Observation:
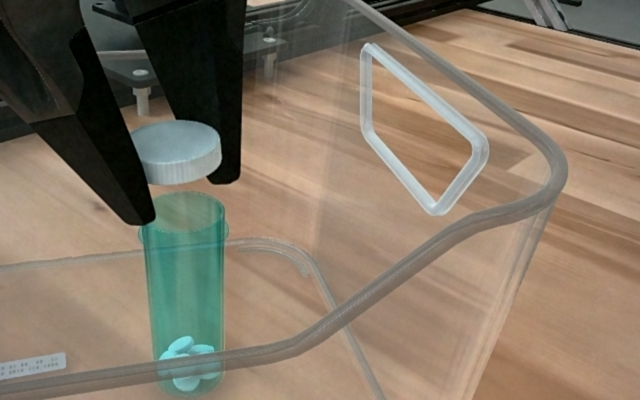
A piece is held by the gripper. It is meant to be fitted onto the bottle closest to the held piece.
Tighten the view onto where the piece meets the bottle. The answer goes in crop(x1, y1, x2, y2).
crop(90, 110, 280, 300)
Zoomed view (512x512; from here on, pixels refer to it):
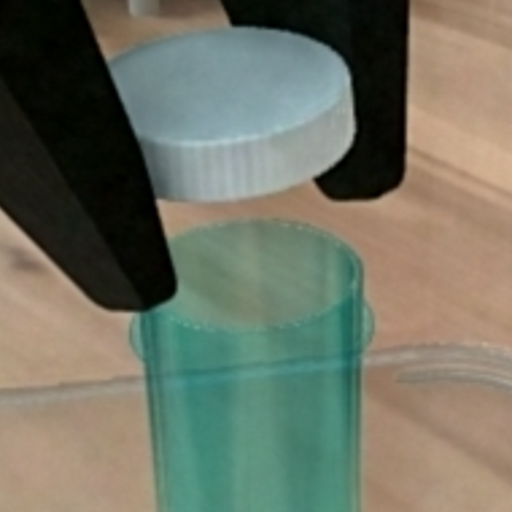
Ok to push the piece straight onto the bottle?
No. Tilt the piece's tail end 4° right, pivoting on its leading end. Move the piece 2.2 mm right and 4.4 mm closer to the camera. Then guide it straight on.
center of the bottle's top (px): x=251, y=271
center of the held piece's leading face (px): x=222, y=139
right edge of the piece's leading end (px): x=354, y=128
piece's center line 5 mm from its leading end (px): x=217, y=94
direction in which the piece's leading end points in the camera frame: [-0.01, 0.86, 0.52]
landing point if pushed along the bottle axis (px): x=227, y=251
